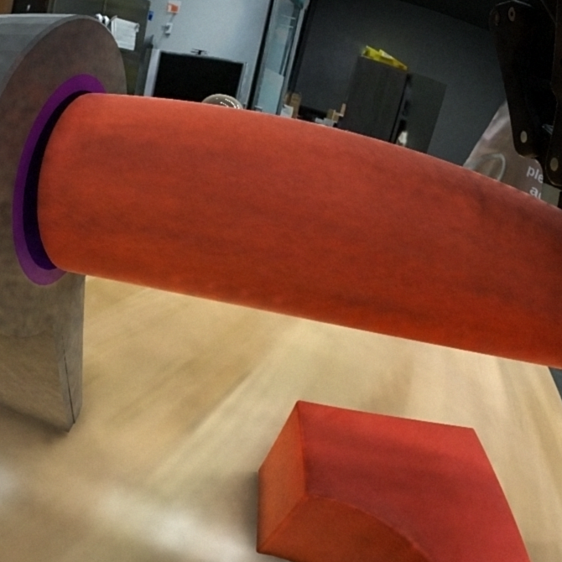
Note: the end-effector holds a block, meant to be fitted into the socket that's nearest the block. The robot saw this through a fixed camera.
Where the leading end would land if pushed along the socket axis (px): [72, 180]
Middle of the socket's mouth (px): [71, 181]
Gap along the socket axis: 2.3 mm
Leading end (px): [82, 182]
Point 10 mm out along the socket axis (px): [116, 190]
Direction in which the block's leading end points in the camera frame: [-0.98, -0.19, 0.10]
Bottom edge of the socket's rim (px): [54, 270]

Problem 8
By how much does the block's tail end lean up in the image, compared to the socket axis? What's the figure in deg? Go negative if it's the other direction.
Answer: 4

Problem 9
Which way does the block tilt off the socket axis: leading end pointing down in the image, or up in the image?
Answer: Down
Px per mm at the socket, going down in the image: 4.8
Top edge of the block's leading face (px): [98, 95]
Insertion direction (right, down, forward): [-0.97, -0.26, 0.05]

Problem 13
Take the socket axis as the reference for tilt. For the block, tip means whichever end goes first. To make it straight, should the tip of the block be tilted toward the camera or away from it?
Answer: The tip should be tilted 2° toward the camera.
